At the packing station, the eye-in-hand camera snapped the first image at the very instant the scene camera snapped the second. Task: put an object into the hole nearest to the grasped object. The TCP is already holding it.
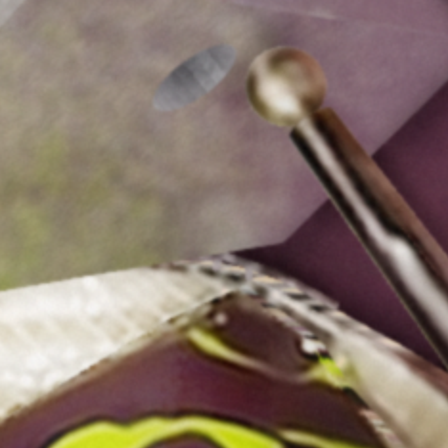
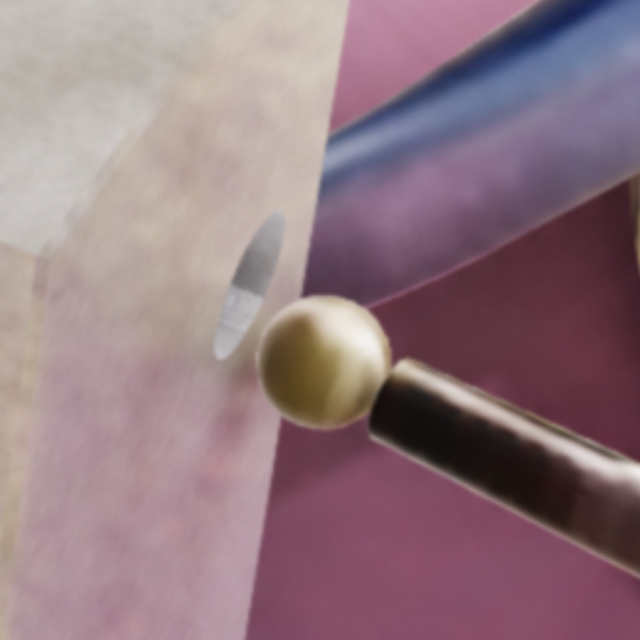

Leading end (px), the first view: (262, 55)
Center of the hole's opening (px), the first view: (195, 78)
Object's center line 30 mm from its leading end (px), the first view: (411, 253)
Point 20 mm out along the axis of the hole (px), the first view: (302, 210)
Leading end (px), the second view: (265, 334)
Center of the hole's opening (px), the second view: (250, 284)
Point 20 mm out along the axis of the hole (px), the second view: (511, 390)
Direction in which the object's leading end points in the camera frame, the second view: [-0.90, -0.42, 0.13]
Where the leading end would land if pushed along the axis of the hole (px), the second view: (263, 333)
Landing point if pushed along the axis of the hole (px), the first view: (262, 54)

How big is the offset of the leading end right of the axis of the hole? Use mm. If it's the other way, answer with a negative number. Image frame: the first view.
+7.7

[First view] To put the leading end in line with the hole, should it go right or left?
Left

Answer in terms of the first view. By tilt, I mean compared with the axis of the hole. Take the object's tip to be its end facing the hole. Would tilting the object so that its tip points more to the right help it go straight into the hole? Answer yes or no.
no

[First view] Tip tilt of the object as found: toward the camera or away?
As found, the tip is tilted 2.6° toward the camera.

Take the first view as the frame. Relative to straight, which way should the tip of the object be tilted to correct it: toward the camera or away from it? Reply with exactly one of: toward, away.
away

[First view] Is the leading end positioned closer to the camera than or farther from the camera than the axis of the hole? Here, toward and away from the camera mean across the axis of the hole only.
Farther

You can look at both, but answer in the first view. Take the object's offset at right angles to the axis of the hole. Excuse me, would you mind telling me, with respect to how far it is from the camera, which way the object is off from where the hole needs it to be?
Too far from the camera
